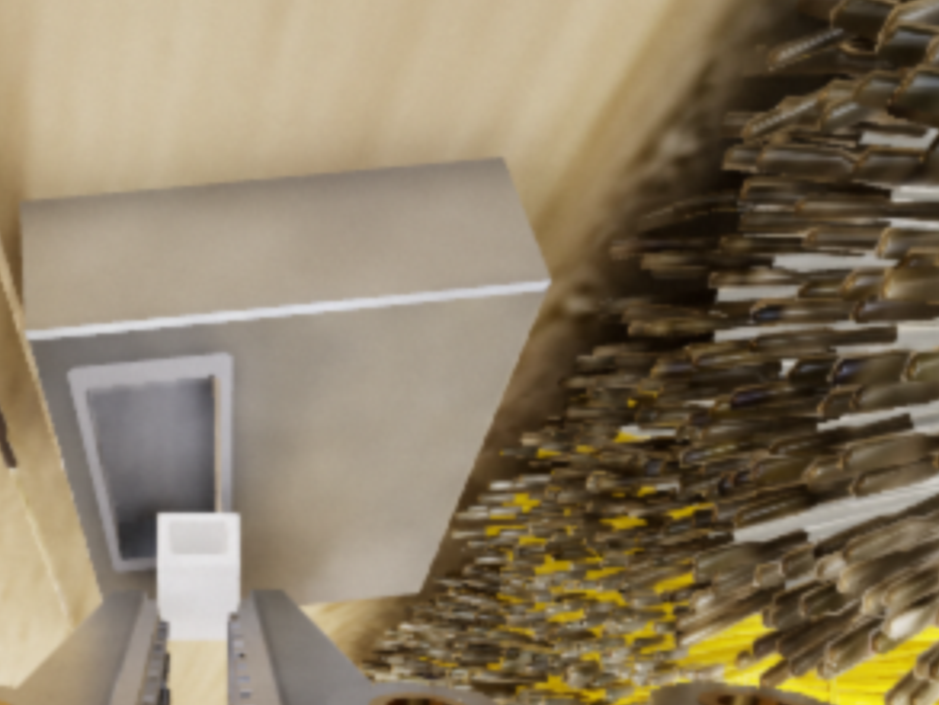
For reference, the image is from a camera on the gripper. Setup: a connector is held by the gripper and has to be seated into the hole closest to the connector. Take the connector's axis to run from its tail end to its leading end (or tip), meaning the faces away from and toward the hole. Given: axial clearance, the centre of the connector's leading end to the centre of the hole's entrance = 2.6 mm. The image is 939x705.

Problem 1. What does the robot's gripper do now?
Swing the connector's tail end 6° to the right and 8° toward the viewer, pivoting on its leading end. Move the connector 3.2 mm to the left and 13.7 mm toward the viewer. Then slide it straight in.
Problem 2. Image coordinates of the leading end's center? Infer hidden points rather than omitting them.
(198, 560)
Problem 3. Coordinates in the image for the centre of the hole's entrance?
(163, 481)
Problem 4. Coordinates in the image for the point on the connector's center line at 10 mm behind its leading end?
(198, 629)
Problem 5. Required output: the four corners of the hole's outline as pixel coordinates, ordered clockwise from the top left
(83, 389), (220, 375), (222, 549), (121, 560)
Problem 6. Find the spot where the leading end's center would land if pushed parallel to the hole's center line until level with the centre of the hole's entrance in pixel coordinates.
(196, 544)
